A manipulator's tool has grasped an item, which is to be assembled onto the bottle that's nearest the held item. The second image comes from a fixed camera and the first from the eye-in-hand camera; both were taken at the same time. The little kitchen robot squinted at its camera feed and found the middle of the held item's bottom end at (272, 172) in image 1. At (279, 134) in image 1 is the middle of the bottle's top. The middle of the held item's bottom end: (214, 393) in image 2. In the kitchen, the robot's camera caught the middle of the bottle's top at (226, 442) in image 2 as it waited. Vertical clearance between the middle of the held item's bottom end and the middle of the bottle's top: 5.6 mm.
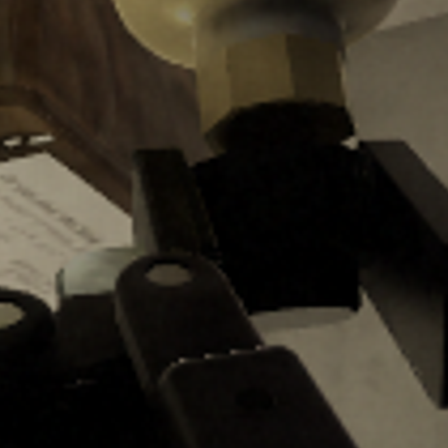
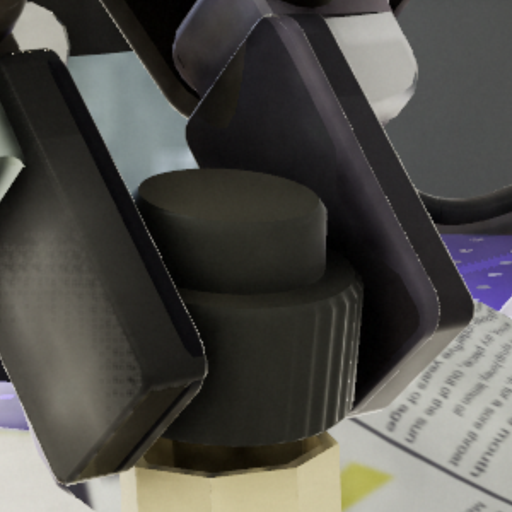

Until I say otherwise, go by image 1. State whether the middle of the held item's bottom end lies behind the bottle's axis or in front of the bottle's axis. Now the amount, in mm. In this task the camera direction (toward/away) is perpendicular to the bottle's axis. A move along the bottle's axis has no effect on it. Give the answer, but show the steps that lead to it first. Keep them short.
Image 1: leading end at (272, 172), bottle at (279, 134)
Image 2: leading end at (214, 393), bottle at (226, 442)
Let g be the gap along the axis, d the offset away from image 1's camera, and s the offset to the right in image 1
s ≈ -1.7 mm
In image 1 it looks 5.2 mm out along the axis: 0.89 g + 0.45 d = 5.2
In image 2 it looks -1.0 mm across the axis (right is positive): 0.75 d + 0.66 s = -1.0
Solving: g = 5.8 mm, d = 0.2 mm
=> behind, 0.2 mm

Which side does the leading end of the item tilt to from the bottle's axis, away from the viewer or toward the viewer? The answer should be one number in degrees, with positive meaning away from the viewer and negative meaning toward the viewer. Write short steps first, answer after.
If it were straight, the item would be seen about 65° from end-on
It's seen about 74° from end-on
Its rear end leans 74 - 65 = 9° away from the viewer, so its leading end points toward the viewer
=> -9

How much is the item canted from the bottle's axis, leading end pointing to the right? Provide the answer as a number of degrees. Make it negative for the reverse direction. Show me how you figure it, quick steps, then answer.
Leading end at (272, 172)
20 mm back along its center line: (291, 315)
If it were straight, that would be at (290, 310)
The difference has a component of 0.7 px to the right
At about 7.59 px/mm, that's 0.7 / 7.59 = 0.1 mm
Its rear end leans asin(0.1 / 20) = 0° that way
=> 0
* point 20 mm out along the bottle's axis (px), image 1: (297, 267)
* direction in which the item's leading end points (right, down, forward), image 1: [-0.07, -0.92, 0.38]
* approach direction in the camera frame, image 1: [-0.04, -0.85, 0.52]
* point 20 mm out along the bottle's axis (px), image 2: (216, 247)
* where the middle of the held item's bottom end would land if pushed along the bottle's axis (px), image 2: (217, 447)
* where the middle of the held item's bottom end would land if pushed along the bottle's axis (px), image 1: (267, 136)

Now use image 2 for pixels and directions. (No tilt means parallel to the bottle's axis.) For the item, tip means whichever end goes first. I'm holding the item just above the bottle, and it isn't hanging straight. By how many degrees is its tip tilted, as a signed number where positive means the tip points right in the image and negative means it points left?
-7°

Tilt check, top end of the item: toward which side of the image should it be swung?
Left
